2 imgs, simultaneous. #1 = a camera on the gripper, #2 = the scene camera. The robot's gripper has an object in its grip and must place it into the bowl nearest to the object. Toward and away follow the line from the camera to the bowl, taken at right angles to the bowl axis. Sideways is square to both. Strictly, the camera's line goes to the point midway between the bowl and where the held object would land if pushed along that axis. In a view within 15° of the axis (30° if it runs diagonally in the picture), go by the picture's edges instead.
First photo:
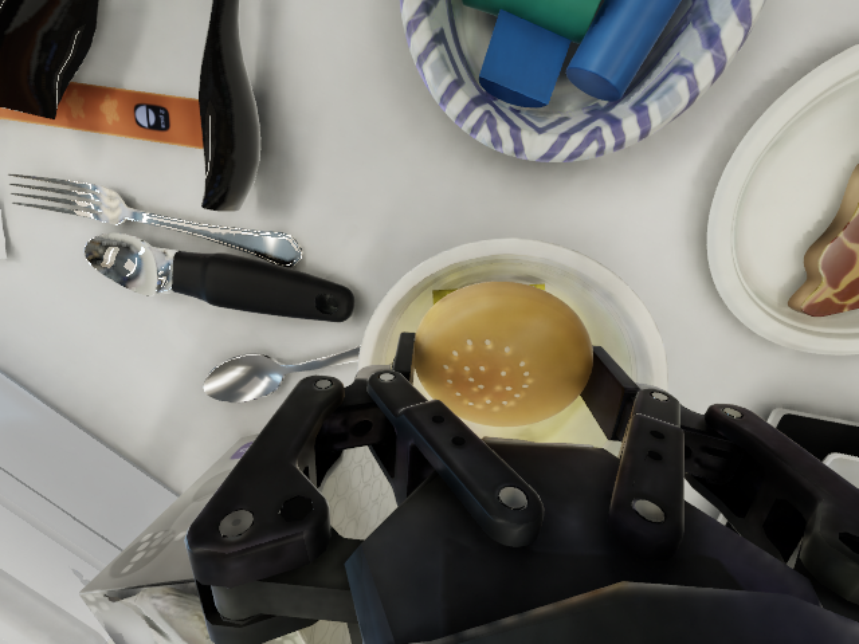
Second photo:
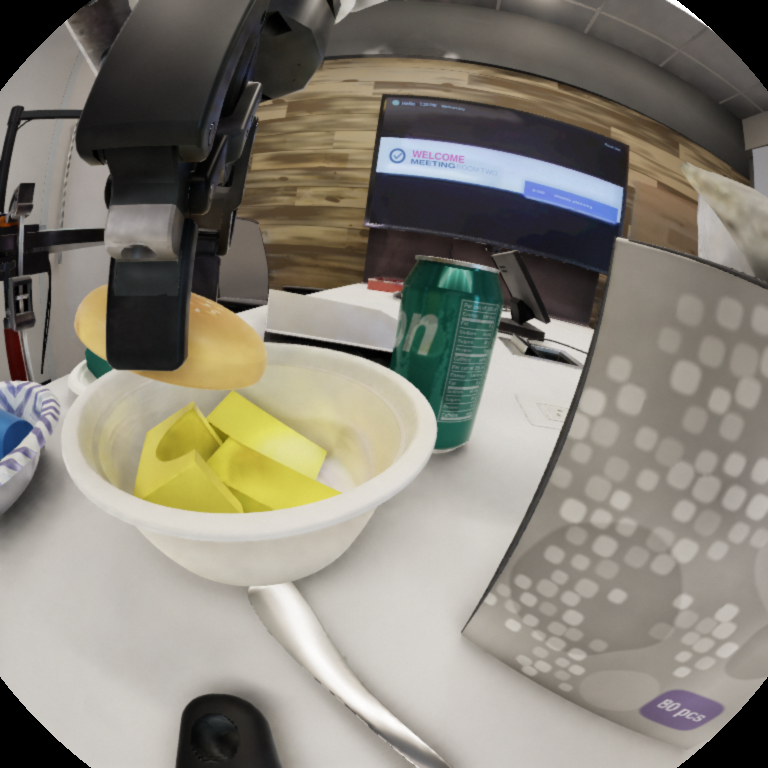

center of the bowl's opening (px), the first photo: (502, 391)
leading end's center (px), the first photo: (498, 354)
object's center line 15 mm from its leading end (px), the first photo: (499, 379)
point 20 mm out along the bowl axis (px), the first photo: (504, 412)
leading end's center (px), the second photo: (169, 344)
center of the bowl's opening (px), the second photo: (245, 391)
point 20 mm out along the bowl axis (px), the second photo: (245, 344)
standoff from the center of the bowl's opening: 22 mm
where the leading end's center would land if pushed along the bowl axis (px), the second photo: (174, 399)
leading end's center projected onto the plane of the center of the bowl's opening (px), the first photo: (498, 336)
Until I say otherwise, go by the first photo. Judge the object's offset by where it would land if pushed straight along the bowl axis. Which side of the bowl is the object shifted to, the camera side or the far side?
The camera side, 30 mm.
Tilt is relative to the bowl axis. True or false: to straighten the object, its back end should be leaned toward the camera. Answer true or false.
true
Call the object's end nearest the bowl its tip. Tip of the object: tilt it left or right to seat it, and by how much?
Left by 2°
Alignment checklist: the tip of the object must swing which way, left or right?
left
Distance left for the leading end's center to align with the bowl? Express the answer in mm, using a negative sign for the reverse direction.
-1
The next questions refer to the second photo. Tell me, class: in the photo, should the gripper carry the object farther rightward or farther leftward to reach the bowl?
It should carry it farther rightward.
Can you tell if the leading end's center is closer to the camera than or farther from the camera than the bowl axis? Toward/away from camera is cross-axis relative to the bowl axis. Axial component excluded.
closer
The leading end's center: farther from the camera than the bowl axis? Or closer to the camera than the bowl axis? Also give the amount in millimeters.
closer, 2 mm
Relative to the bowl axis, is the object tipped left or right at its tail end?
right
